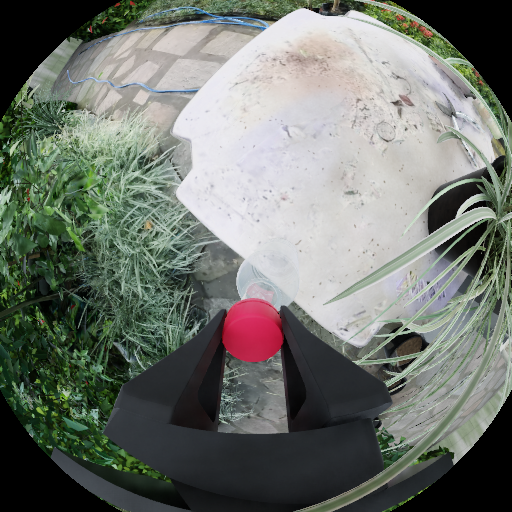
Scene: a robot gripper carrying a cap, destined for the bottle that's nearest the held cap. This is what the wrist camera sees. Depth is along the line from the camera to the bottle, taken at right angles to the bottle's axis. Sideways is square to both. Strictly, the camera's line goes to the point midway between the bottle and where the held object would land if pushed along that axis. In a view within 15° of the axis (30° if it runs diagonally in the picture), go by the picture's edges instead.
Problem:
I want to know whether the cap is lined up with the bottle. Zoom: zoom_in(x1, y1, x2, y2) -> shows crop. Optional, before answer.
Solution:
zoom_in(220, 250, 330, 360)
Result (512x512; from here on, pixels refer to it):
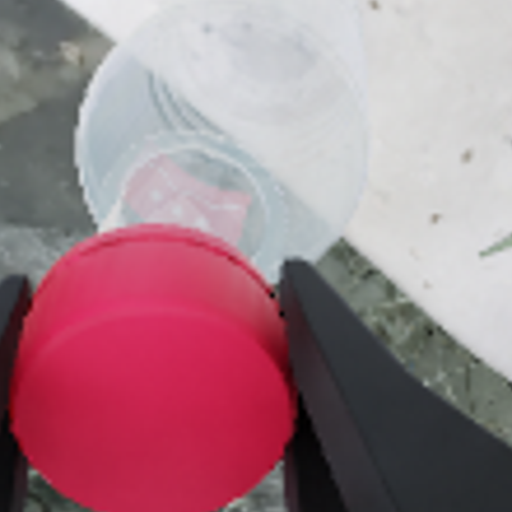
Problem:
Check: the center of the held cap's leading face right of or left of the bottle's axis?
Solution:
Right
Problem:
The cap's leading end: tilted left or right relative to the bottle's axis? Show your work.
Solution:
Leading end at (155, 338)
10 mm back along its center line: (153, 383)
If it were straight, that would be at (137, 381)
The difference has a component of 16.0 px right
At about 8.78 px/mm, that's 16.0 / 8.78 = 1.8 mm
Its rear end leans asin(1.8 / 10) = 10° that way, so its leading end points left
Final answer: Left
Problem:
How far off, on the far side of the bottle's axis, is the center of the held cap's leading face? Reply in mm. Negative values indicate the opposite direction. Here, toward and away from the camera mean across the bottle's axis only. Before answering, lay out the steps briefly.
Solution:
Leading end at (155, 338), bottle at (172, 263)
Gap along the axis ≈ 30.4 mm
Pushed straight on, it lands at (195, 240)
Its miss has a component of 30.0 px towards the camera
Scale that way ≈ 5.76 px/mm
Offset = 30.0 / 5.76 = 5.2 mm
Final answer: -5.2
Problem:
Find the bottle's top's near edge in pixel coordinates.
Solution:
(201, 194)
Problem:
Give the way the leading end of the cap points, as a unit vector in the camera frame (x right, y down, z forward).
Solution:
[0.00, -0.21, 0.98]
